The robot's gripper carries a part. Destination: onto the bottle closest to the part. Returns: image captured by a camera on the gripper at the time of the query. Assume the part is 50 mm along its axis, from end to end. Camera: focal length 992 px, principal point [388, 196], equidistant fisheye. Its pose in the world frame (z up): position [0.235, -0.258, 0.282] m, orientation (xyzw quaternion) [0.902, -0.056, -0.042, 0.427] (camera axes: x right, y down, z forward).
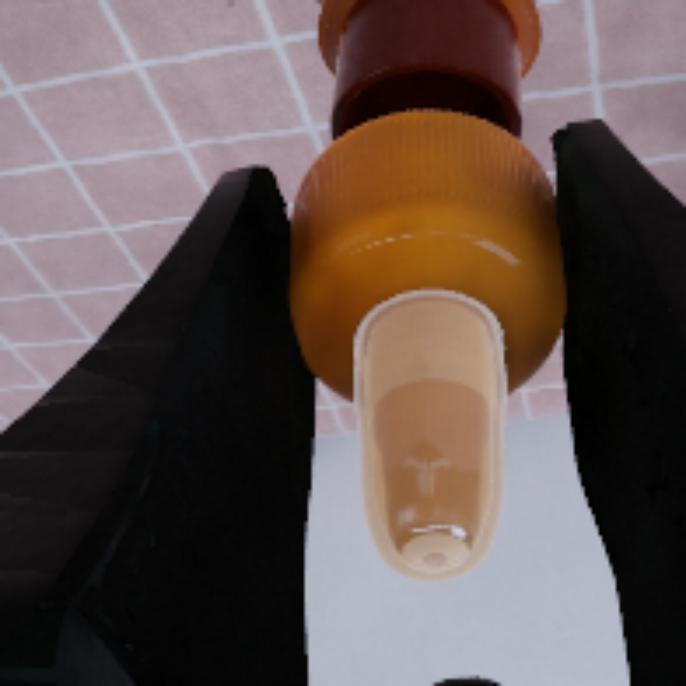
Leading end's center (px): [424, 223]
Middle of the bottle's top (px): [426, 132]
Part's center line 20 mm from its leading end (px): [432, 334]
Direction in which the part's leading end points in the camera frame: [-0.01, -0.56, 0.83]
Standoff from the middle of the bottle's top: 12.6 mm
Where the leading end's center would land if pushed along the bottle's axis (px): [425, 146]
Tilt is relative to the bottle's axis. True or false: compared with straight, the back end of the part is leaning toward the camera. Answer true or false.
true
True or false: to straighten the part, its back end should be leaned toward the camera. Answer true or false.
false
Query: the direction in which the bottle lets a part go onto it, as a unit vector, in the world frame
[0.00, 0.00, -1.00]
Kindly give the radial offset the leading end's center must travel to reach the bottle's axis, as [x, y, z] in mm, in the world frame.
[0.4, 2.5, 0.0]
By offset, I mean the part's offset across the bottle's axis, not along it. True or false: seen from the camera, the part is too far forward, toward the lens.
False
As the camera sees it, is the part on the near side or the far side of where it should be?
the far side
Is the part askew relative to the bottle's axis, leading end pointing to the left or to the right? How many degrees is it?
Left, 2.6 degrees
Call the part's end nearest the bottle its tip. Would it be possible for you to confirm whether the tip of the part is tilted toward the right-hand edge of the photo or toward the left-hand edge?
It is tilted toward the left-hand edge.
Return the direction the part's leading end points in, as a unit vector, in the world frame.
[-0.08, -0.28, -0.96]
